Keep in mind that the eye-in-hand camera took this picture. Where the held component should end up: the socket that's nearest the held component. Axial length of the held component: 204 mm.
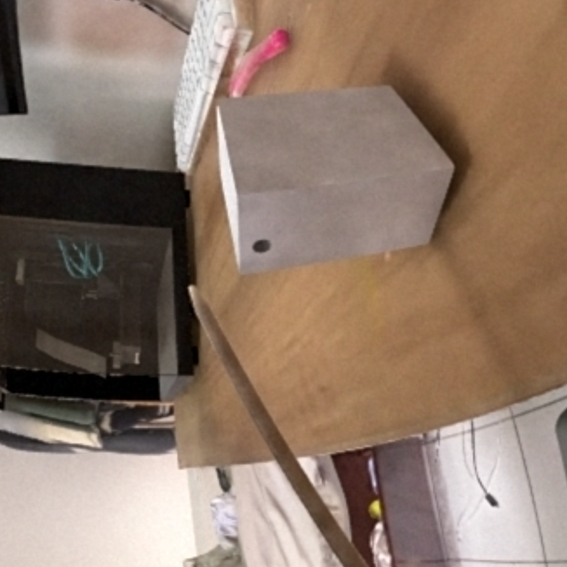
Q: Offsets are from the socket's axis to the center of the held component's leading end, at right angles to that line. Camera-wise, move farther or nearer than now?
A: Nearer
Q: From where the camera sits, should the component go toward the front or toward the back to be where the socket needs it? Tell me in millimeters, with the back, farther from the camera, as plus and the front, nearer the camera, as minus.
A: -9.9 mm
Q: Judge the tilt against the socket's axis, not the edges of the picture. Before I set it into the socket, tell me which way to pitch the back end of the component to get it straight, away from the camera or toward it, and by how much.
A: Toward the camera by 2°
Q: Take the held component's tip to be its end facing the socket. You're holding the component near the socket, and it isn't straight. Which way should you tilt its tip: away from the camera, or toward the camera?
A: away
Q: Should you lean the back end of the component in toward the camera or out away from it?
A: toward
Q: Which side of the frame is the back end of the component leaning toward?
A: Right
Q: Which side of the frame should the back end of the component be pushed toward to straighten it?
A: Left
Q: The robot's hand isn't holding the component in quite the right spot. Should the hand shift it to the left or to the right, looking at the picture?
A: It should shift it to the right.
